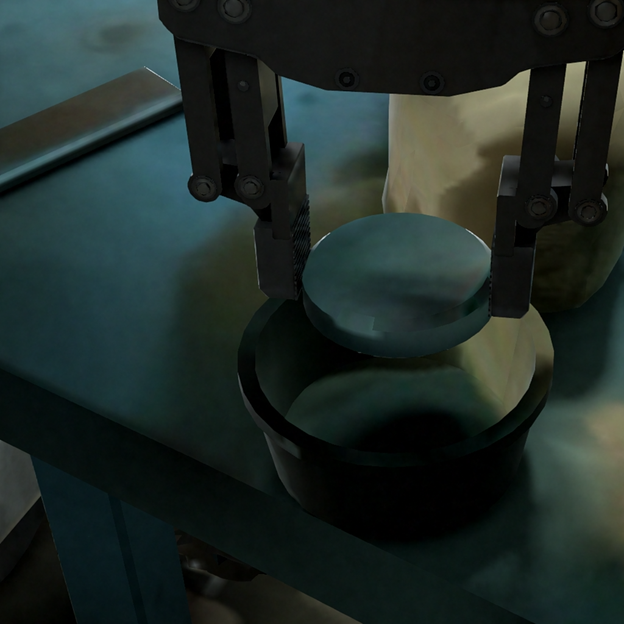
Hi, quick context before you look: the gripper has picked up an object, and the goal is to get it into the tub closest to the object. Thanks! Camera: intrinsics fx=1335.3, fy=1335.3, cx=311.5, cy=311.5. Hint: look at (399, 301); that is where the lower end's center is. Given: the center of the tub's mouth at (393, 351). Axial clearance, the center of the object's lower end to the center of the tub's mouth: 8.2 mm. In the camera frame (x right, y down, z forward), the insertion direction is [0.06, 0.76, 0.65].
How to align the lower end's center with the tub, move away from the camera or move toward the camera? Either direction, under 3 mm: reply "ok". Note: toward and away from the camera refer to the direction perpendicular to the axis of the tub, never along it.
Toward
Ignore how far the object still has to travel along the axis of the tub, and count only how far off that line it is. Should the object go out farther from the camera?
No
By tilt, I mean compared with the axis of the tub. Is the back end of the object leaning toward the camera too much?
No
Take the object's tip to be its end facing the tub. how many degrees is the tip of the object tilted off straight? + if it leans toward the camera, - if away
+2°
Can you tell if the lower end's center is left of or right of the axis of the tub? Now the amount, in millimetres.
Right, 2 mm
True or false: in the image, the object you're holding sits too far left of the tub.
False
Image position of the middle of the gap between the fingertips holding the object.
(396, 292)
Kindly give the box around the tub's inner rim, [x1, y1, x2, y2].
[255, 264, 535, 452]
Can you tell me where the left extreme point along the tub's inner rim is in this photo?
(254, 353)
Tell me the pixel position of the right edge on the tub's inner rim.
(535, 348)
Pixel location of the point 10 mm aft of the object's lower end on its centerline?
(399, 266)
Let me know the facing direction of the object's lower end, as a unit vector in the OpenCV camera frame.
[0.05, 0.78, 0.62]
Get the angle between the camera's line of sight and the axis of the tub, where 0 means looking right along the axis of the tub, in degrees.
48 degrees
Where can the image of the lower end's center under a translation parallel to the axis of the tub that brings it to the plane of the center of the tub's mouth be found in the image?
(400, 328)
